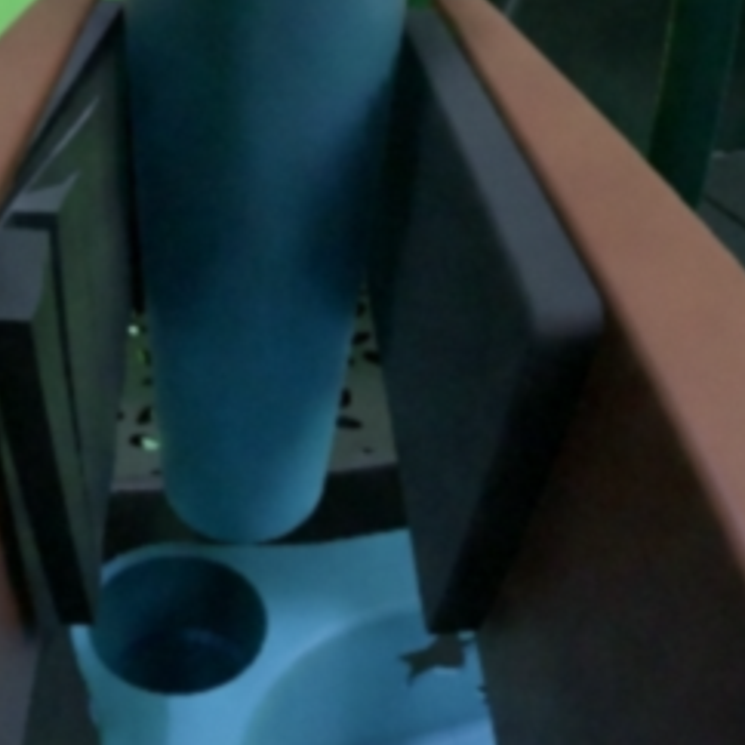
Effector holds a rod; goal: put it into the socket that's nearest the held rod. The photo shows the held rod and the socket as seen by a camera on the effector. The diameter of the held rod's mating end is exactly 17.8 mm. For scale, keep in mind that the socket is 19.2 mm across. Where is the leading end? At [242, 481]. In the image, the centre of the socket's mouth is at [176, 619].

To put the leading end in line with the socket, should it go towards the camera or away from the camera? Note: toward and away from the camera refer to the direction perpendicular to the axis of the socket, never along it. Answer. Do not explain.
towards
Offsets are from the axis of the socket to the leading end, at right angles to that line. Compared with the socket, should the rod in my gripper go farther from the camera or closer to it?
It should go closer to the camera.
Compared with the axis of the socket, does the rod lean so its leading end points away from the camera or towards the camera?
away
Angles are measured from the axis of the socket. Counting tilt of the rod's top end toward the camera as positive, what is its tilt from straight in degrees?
8.3°
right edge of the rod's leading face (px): [321, 479]
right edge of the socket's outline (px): [266, 618]
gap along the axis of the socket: 0.0106 m
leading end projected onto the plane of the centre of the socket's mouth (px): [241, 538]
